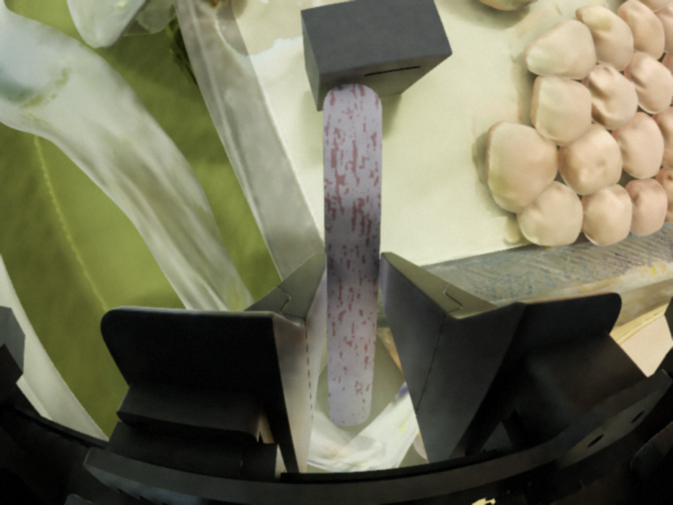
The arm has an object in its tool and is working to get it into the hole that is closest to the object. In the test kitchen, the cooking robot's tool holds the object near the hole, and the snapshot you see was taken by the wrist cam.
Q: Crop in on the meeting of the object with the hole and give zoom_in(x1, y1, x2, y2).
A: zoom_in(210, 10, 510, 310)
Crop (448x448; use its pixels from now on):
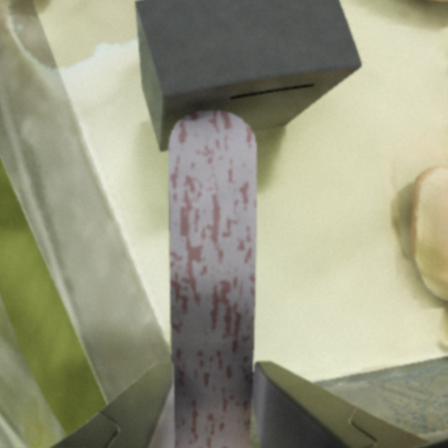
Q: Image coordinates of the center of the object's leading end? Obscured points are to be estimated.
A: x=212, y=110
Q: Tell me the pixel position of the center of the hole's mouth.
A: x=273, y=90
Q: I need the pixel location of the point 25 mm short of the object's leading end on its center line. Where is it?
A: x=213, y=217
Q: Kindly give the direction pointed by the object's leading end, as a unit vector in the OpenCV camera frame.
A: [-0.01, -0.95, -0.30]
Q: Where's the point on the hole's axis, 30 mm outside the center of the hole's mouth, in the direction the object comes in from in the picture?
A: x=305, y=212
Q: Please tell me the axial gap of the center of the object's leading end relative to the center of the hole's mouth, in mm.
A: 2.2
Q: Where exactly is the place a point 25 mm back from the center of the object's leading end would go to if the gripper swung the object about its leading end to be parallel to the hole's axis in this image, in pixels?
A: x=241, y=214
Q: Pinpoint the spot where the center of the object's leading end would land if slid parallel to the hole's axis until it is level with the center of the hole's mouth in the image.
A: x=210, y=102
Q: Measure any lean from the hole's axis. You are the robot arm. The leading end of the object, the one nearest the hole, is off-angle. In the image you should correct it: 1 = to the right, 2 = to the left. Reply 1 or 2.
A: 2
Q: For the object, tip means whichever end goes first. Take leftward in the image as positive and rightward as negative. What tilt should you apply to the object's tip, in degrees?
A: 14°
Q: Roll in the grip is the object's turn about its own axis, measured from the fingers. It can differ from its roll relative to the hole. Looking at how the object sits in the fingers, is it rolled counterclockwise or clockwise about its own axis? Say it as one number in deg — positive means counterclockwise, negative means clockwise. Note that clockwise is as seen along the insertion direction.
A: -4
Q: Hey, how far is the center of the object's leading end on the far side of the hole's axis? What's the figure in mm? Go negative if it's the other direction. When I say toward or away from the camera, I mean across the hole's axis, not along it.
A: -4.0
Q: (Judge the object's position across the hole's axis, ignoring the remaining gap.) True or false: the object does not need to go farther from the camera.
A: False
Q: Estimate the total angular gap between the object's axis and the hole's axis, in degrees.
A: 15
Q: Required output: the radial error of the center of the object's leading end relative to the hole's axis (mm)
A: 15.1
